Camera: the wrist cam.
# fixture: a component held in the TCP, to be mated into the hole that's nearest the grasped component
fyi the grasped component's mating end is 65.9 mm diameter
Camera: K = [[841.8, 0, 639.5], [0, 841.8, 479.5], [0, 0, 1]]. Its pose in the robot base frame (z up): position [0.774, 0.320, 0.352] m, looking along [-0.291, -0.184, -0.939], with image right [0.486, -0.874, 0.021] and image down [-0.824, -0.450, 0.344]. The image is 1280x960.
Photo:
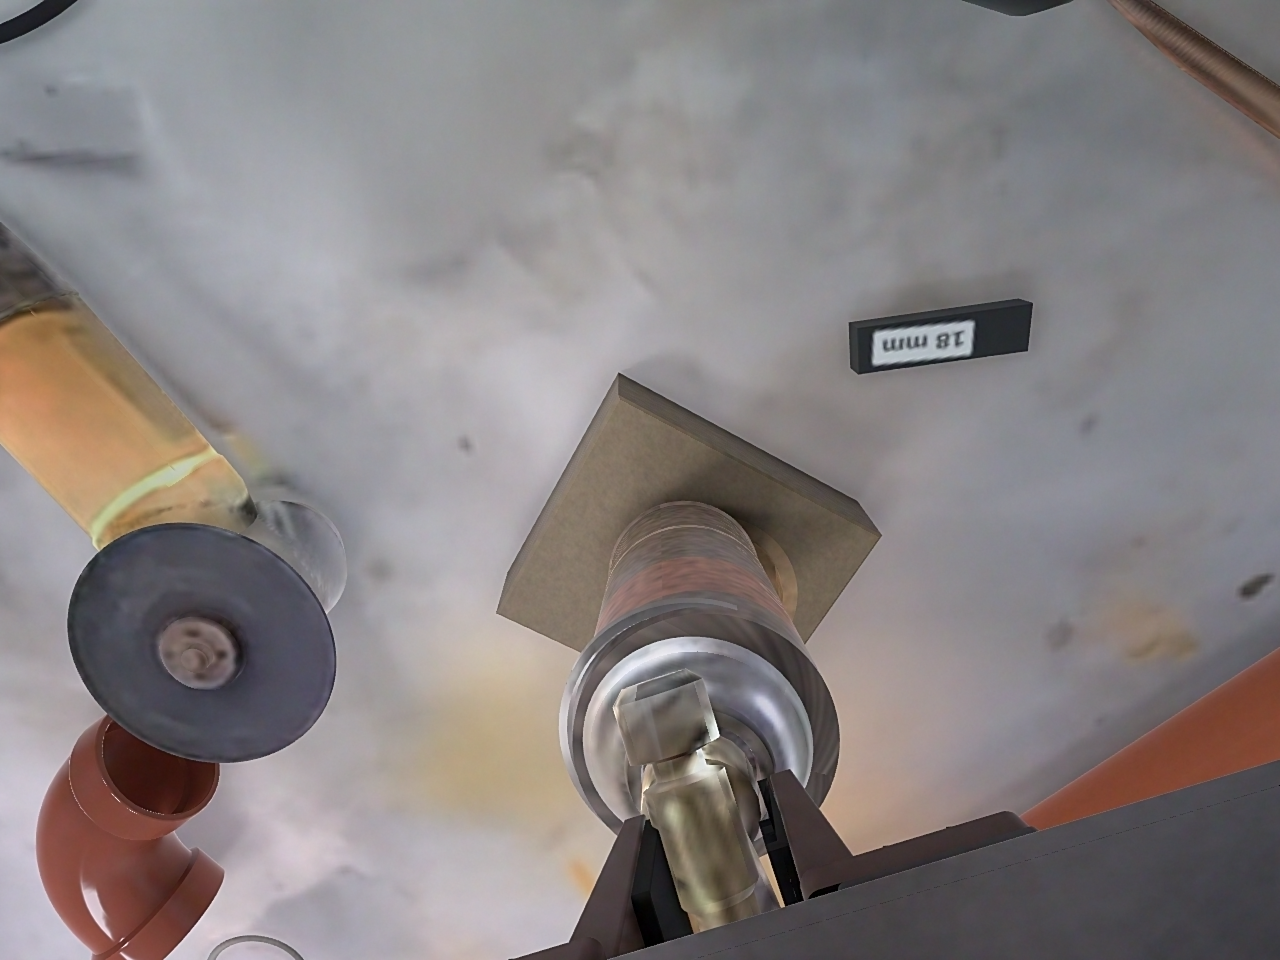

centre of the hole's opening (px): (705, 599)
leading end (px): (683, 574)
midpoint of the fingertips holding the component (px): (728, 864)
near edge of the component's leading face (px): (670, 501)
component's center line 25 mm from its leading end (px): (685, 589)
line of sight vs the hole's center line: 29 deg
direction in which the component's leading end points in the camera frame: [0.02, -0.13, 0.99]
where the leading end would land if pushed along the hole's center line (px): (682, 567)

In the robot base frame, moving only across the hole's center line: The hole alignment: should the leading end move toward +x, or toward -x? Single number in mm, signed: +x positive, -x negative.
-9

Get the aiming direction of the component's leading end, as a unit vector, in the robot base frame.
[-0.18, -0.14, -0.97]

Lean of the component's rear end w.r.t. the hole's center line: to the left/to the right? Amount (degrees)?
0 deg

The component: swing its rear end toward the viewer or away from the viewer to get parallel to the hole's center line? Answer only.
away

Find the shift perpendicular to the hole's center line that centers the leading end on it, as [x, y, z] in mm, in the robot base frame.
[-9.0, -17.3, 0.0]

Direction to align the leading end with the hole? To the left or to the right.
right

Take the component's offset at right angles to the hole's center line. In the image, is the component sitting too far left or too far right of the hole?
Left

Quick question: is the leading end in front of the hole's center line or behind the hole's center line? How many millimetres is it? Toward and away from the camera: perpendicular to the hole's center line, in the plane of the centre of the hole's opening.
18 mm in front
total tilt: 13 deg
